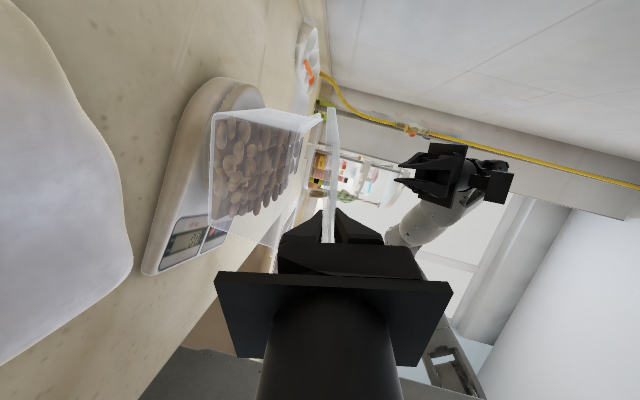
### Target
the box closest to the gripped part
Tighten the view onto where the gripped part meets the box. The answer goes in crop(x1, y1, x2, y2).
crop(210, 40, 470, 300)
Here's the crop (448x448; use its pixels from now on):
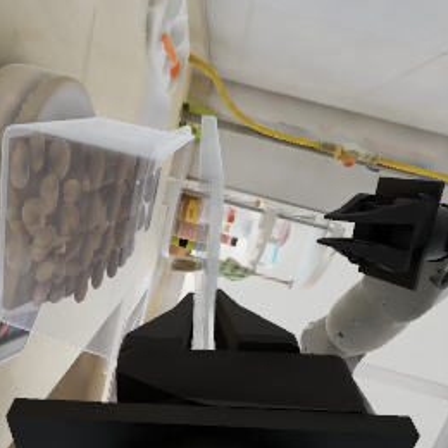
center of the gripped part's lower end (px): [197, 237]
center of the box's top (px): [162, 232]
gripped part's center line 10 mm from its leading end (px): [212, 237]
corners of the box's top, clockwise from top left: [158, 158], [195, 134], [164, 267], [116, 373]
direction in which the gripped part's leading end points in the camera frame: [-1.00, -0.04, 0.02]
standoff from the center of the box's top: 23.9 mm
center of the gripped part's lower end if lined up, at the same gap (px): [196, 241]
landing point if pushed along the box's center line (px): [161, 227]
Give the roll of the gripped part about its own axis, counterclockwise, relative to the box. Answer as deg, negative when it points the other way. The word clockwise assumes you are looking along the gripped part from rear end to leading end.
7
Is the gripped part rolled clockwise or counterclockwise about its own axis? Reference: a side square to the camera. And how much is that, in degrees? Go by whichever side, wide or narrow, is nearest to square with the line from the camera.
counterclockwise, 26°
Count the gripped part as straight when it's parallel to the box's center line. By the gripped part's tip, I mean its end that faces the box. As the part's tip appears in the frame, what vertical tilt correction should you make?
Tip tilted up
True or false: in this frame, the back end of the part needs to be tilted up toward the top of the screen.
False
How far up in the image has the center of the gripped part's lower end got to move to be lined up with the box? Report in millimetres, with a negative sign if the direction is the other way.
-3.0
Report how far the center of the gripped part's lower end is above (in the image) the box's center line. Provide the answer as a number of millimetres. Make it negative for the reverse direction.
3.0
